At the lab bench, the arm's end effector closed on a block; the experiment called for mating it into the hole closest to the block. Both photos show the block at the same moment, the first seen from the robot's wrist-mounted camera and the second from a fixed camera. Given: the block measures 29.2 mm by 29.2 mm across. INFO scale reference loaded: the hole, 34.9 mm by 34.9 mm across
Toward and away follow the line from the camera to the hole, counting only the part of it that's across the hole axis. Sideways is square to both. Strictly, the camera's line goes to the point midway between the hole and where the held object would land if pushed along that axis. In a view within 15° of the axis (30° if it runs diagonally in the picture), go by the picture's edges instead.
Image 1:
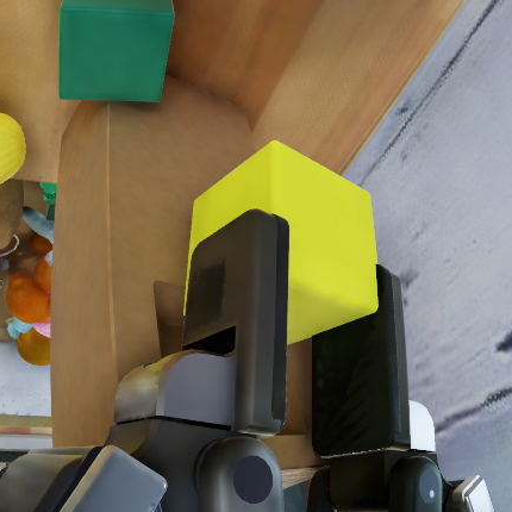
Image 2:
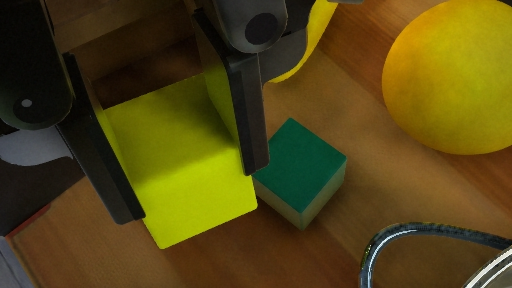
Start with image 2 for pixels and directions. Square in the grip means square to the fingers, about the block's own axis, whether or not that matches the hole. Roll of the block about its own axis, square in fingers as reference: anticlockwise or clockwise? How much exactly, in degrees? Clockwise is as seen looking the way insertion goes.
1° anticlockwise
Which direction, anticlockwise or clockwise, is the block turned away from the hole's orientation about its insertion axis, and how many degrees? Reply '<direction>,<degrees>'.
clockwise,5
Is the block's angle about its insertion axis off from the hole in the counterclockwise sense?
No.
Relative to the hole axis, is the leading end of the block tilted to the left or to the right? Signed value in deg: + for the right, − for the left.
1
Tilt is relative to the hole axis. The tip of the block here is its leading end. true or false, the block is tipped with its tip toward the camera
false
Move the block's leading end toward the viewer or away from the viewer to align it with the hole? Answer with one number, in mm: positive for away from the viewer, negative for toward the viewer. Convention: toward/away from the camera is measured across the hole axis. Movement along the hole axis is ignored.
-19.3
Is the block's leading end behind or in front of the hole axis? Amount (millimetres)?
19.3 mm behind
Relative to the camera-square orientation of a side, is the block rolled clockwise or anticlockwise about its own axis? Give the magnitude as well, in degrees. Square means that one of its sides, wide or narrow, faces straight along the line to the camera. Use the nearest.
1° clockwise
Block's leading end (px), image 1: (240, 274)
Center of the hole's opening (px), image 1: (230, 360)
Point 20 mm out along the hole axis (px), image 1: (288, 317)
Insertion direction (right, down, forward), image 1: [-0.60, 0.58, 0.55]
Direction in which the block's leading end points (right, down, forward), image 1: [-0.64, 0.38, 0.67]
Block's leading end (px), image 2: (167, 125)
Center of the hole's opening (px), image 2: (146, 68)
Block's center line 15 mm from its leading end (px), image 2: (183, 162)
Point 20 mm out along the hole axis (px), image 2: (174, 129)
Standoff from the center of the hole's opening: 6.6 mm
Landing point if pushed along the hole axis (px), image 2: (159, 107)
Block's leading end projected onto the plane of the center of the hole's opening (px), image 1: (224, 288)
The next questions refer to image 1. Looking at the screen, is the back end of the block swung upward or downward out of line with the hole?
downward
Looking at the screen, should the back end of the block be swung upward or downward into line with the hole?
upward
